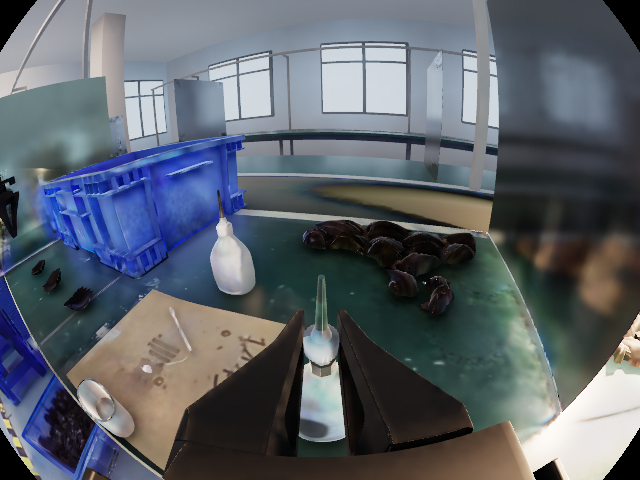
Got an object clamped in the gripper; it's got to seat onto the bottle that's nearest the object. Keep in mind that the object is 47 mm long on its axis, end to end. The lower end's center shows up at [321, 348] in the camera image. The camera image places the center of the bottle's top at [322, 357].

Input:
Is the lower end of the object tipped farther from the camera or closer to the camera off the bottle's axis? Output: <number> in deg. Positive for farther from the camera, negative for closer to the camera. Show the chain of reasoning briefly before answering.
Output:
If it were straight, the object would be seen about 39° from end-on
It's seen about 30° from end-on
Its upper end leans 39 - 30 = 9° closer to the camera, so its lower end points farther from the camera
So: 9
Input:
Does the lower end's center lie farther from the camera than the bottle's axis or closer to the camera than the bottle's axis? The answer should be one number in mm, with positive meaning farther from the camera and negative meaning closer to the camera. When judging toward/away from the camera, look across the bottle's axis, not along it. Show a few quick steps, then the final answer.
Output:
Lower end at [321, 348], bottle at [322, 357]
Gap along the axis ≈ 3.1 mm
Pushed straight on, it lands at [321, 352]
Its miss has a component of 5.4 px farther from the camera
Scale that way ≈ 1.67 px/mm
Offset = 5.4 / 1.67 = 3.2 mm
So: 3.2
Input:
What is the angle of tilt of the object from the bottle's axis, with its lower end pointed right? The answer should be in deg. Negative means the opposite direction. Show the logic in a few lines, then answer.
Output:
Lower end at [321, 348]
30 mm back along its center line: [321, 308]
If it were straight, that would be at [319, 299]
The difference has a component of 1.3 px right
At about 2.66 px/mm, that's 1.3 / 2.66 = 0.5 mm
Its upper end leans asin(0.5 / 30) = 1° that way, so its lower end points left
So: -1
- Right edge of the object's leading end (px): [338, 347]
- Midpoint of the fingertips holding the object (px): [320, 319]
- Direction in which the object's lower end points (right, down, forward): [0.00, 0.81, 0.59]
